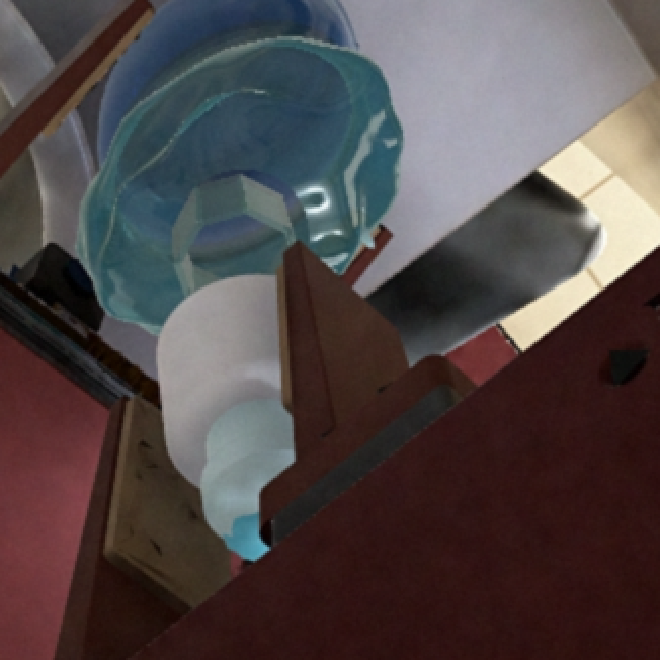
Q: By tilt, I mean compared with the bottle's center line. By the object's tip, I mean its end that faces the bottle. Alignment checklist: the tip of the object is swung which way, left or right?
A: left
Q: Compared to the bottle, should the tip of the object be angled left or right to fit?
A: Right.
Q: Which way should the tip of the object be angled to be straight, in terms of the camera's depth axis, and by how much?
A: Away from the camera, 12°
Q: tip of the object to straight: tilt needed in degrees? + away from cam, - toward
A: +12°
